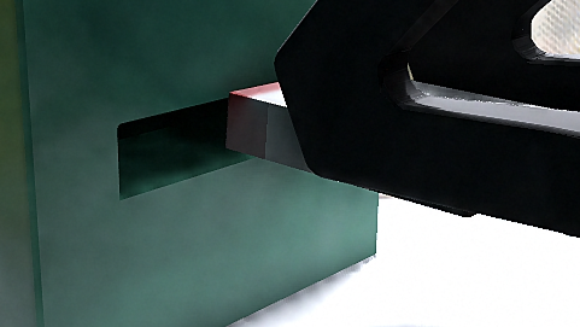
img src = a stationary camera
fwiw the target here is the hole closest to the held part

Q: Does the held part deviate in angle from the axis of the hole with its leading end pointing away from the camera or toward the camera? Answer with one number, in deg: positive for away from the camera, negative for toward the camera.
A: -1

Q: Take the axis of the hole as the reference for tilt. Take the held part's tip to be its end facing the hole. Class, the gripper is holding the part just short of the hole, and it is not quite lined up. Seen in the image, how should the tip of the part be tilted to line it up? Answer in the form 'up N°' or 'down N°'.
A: down 3°

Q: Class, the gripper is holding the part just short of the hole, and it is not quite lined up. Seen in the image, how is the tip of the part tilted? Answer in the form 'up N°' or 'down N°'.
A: up 3°

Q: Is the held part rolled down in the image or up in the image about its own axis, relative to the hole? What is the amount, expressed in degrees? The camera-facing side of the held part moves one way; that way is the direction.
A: up, 1°

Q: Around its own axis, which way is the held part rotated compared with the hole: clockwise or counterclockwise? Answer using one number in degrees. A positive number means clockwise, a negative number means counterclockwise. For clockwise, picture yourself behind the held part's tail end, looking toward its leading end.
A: 1

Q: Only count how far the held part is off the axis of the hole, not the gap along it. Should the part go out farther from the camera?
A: No

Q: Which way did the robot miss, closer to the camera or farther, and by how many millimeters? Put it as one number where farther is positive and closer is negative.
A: +14.7 mm

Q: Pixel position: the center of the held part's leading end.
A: [290, 104]

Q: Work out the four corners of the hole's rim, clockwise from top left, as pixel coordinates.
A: [116, 124], [278, 85], [277, 150], [119, 200]

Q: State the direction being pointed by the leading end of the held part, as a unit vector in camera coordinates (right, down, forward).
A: [-0.75, -0.26, 0.61]

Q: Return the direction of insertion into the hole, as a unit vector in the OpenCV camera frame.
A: [-0.75, -0.21, 0.63]

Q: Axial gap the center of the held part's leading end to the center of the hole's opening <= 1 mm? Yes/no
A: yes

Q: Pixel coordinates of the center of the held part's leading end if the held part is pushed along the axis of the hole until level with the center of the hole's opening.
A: [287, 103]
